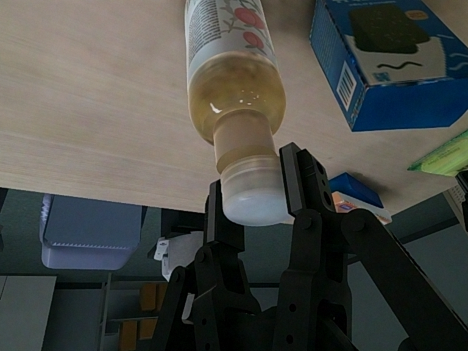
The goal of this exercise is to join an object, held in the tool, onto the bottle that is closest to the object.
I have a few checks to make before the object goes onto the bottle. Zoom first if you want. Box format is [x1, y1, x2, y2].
[190, 90, 320, 220]
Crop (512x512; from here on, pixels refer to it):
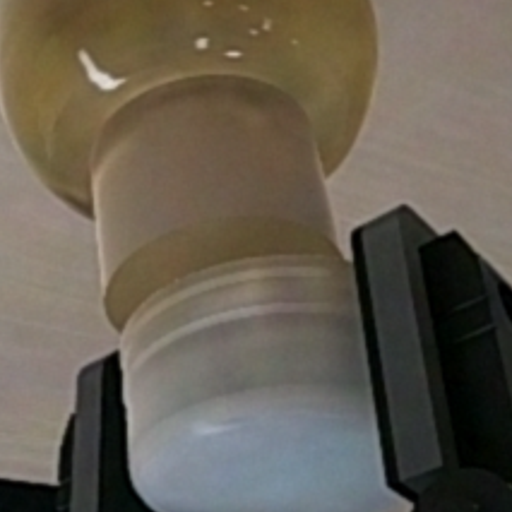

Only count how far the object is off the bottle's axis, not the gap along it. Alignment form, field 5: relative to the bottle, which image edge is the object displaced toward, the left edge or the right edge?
Right edge

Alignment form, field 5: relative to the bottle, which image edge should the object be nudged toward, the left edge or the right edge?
Left edge

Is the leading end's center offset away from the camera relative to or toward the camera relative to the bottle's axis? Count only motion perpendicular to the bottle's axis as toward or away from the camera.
toward

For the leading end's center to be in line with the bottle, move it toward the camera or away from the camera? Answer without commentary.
away

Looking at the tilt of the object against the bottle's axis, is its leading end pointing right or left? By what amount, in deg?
right, 4 degrees
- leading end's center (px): [270, 342]
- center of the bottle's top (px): [225, 293]
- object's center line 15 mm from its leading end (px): [281, 441]
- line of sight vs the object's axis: 59 degrees
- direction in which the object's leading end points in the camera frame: [-0.05, -0.85, 0.53]

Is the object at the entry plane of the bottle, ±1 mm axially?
no
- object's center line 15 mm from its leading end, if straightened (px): [289, 440]
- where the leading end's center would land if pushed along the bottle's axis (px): [257, 273]
